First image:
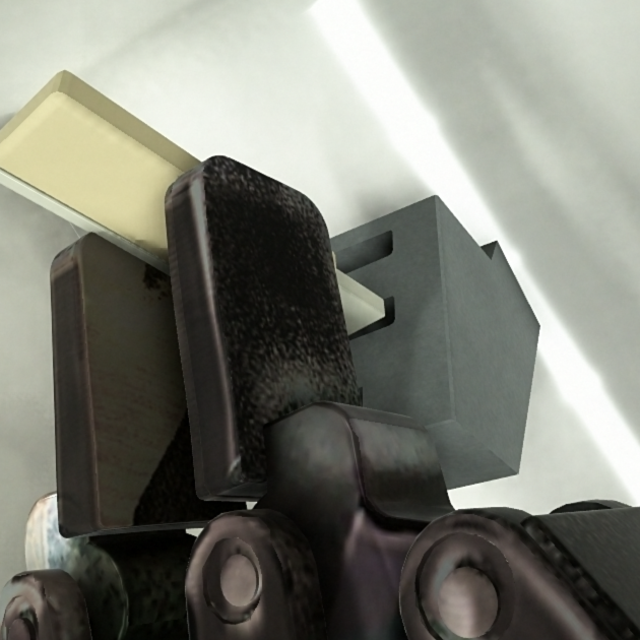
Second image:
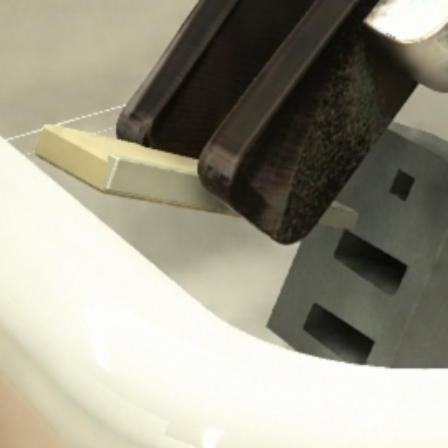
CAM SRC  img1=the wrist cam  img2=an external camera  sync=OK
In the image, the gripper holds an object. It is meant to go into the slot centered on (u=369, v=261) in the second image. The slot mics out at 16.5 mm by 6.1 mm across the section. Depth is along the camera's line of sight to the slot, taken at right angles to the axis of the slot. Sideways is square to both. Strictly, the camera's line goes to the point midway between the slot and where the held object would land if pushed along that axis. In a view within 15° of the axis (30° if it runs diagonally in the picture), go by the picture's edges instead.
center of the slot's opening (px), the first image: (351, 325)
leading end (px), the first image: (354, 324)
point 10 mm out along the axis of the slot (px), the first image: (317, 295)
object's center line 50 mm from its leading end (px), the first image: (64, 147)
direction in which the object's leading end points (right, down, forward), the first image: [0.67, 0.45, 0.59]
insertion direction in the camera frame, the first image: [0.56, 0.53, 0.64]
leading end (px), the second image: (330, 208)
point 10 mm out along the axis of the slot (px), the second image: (328, 254)
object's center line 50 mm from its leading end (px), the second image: (106, 163)
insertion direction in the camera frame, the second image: [0.63, 0.10, 0.77]
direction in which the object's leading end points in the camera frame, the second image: [0.52, 0.07, 0.85]
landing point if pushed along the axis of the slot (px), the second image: (362, 215)
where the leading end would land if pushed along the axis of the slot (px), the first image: (381, 347)

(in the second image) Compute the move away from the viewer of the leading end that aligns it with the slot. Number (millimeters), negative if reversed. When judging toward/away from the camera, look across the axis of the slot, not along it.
-3.7

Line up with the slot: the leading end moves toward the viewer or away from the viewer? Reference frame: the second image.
toward

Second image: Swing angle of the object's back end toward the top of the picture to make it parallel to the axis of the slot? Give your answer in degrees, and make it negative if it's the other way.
1

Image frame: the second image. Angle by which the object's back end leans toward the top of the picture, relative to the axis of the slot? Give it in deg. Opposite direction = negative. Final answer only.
-1

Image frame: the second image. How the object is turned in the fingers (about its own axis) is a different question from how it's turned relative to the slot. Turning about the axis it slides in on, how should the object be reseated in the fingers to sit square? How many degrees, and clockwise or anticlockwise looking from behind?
3 degrees clockwise

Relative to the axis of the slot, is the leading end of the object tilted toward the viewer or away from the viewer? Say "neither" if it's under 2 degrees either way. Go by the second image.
away

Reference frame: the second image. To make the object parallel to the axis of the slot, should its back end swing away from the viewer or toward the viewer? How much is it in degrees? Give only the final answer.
away, 8 degrees

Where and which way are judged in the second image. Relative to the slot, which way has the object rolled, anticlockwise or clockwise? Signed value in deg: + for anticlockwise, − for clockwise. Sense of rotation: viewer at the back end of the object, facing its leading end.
3

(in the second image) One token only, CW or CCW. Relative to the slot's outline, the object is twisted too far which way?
CCW

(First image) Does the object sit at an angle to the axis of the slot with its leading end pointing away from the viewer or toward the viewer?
toward

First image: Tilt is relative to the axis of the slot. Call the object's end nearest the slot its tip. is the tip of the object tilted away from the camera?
no
